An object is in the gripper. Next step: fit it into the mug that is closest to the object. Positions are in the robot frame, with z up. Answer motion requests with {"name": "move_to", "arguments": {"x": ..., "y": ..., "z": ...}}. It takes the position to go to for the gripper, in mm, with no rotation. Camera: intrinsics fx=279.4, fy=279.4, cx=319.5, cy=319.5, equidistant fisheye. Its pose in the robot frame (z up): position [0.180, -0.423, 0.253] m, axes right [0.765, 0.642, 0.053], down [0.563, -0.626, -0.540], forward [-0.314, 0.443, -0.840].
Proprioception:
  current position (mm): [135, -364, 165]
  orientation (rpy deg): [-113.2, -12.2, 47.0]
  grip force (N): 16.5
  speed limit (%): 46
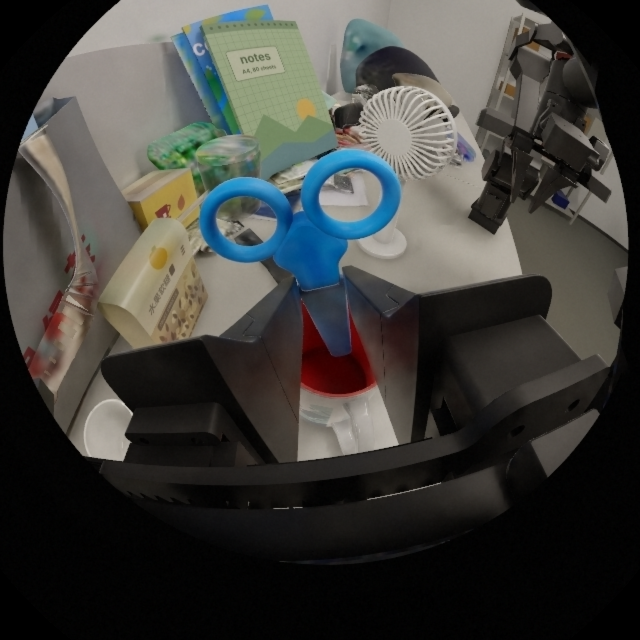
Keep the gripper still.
{"name": "move_to", "arguments": {"x": 135, "y": -364, "z": 165}}
